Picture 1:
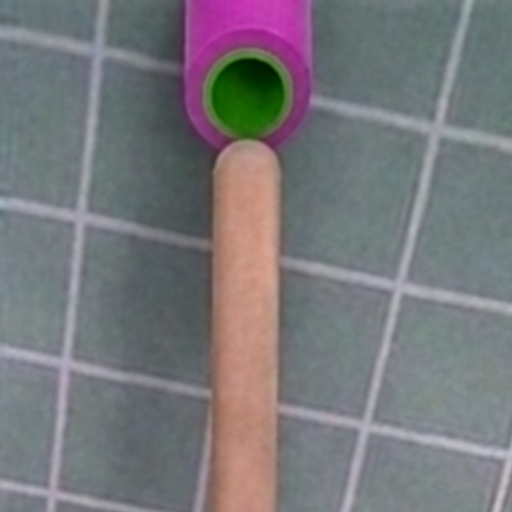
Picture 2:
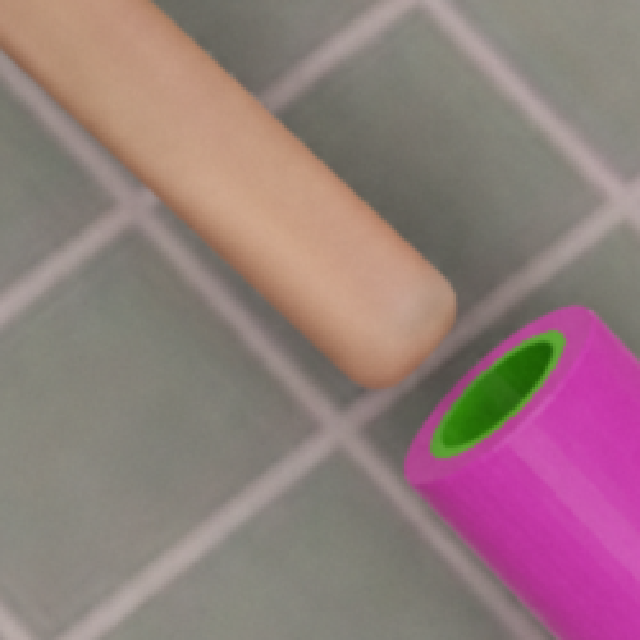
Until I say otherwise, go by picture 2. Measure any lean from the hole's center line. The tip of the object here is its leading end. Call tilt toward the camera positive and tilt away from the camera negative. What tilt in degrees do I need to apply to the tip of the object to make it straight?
-9°
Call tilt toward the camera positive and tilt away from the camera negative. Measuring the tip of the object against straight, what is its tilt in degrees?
+9°
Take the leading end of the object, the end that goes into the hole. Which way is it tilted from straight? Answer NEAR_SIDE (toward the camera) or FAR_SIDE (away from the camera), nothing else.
NEAR_SIDE
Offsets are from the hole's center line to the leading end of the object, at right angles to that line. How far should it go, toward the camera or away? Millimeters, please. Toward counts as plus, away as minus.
+6.9 mm
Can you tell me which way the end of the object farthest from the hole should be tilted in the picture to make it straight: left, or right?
Right
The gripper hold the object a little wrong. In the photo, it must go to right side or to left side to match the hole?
Right side
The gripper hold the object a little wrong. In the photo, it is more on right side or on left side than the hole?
Left side
